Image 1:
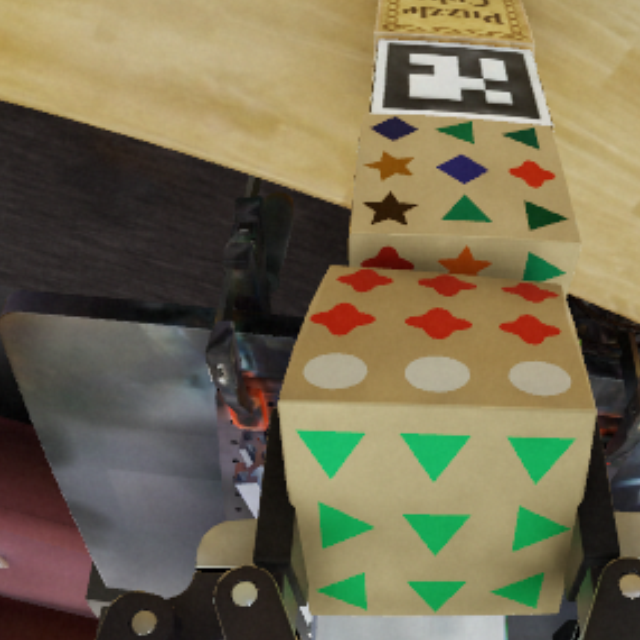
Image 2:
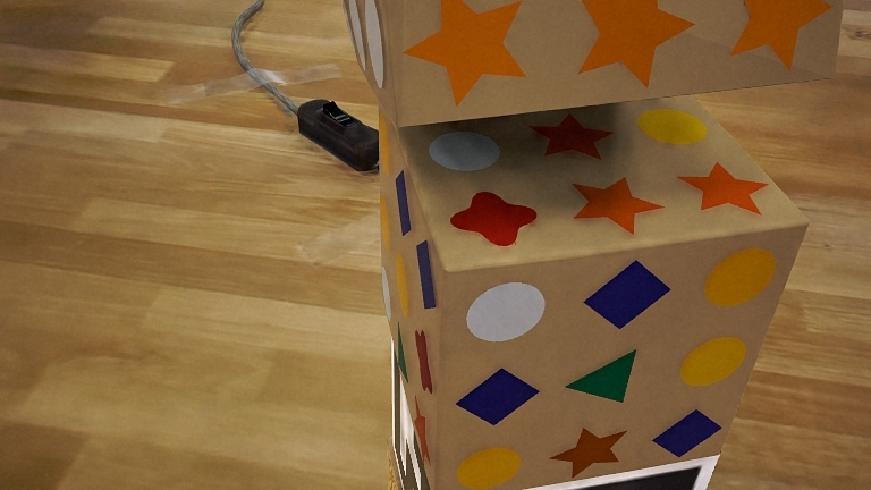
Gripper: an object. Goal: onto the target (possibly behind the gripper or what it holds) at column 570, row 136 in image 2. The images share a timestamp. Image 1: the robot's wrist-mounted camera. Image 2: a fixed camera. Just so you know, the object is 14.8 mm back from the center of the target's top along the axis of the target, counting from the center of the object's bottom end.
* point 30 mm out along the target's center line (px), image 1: (460, 412)
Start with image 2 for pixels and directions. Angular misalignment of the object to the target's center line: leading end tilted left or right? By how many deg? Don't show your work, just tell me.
right, 9 degrees
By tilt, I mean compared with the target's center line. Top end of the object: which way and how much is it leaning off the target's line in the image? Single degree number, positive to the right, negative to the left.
-9°
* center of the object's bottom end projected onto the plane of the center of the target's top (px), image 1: (432, 330)
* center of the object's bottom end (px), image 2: (555, 70)
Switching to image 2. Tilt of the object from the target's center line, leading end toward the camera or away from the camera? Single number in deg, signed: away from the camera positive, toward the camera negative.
-17
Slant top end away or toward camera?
toward
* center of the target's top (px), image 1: (456, 320)
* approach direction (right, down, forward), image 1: [-0.04, -0.82, 0.57]
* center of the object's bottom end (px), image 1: (433, 372)
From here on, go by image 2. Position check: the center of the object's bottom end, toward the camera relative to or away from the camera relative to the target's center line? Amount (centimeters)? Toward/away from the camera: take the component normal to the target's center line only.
toward, 0.61 cm
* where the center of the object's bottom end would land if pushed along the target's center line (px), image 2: (544, 153)
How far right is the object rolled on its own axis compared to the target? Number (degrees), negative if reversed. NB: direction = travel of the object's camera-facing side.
-1
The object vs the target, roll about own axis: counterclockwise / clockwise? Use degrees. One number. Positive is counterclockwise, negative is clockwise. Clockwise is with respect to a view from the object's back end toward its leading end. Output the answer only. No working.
-1
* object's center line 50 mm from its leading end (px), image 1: (438, 504)
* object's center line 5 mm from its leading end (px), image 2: (554, 37)
